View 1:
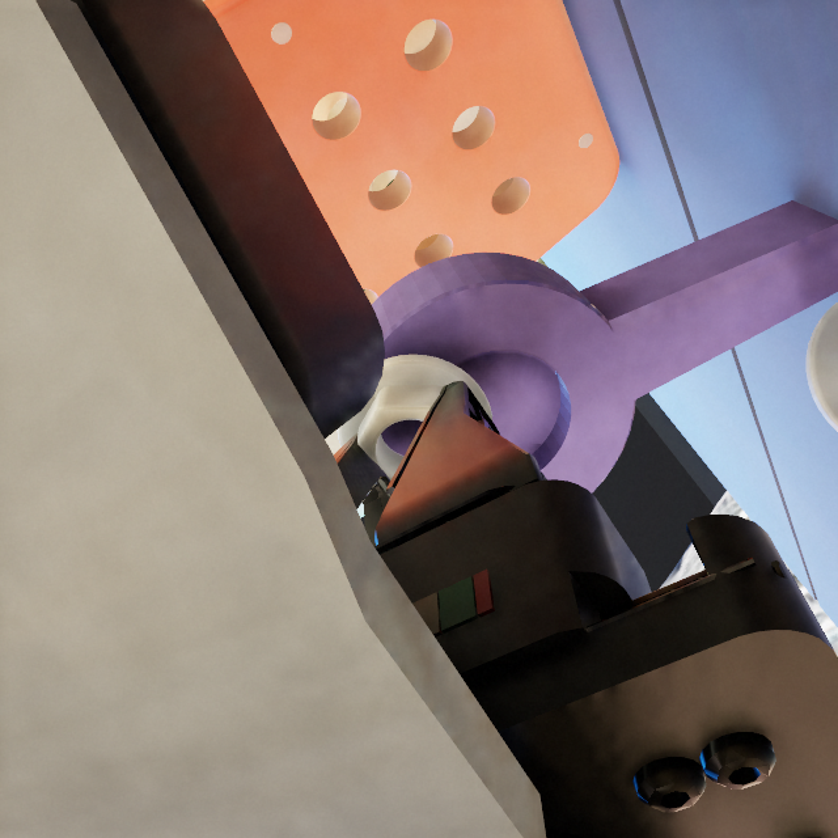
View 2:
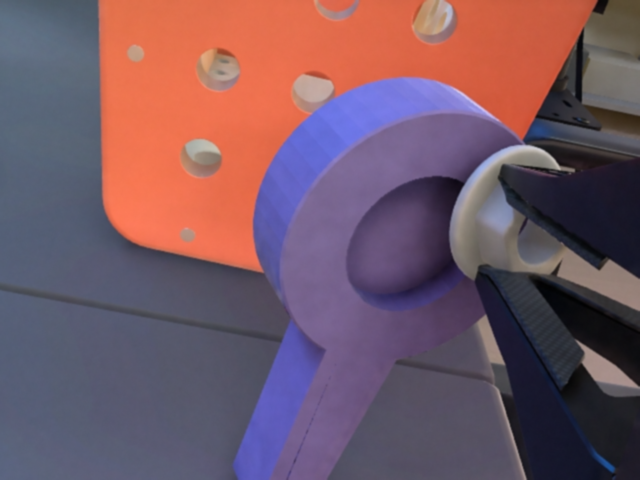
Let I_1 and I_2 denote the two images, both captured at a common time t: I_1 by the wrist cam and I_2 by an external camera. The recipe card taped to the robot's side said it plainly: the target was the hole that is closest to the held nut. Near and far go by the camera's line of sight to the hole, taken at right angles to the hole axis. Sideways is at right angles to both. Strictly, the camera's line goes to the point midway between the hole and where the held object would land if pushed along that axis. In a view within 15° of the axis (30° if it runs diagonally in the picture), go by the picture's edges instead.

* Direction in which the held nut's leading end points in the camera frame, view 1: [0.05, -0.45, 0.89]
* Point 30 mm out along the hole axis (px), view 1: [531, 497]
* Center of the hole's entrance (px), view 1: [494, 424]
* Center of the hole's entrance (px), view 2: [418, 246]
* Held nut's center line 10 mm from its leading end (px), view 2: [535, 229]
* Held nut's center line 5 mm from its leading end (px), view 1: [414, 435]
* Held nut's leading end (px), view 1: [415, 424]
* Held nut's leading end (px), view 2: [504, 214]
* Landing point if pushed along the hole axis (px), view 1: [410, 409]
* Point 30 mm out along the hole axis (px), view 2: [483, 319]

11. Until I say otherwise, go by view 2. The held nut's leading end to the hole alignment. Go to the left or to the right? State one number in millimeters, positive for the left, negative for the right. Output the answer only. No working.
+19.3

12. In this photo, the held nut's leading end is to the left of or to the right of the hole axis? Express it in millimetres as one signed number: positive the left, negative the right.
-19.3

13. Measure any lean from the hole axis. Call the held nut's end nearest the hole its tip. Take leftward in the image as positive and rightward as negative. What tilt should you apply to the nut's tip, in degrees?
-12.4°

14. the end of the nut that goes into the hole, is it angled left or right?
left
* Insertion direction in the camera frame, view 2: [-0.36, -0.50, 0.78]
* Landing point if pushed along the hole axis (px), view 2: [489, 200]

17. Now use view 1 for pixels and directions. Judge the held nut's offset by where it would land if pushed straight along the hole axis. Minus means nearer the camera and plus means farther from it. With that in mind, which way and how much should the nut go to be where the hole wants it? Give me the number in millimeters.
+12.0 mm

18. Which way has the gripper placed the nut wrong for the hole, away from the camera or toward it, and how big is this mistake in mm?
Toward the camera, 12.0 mm.
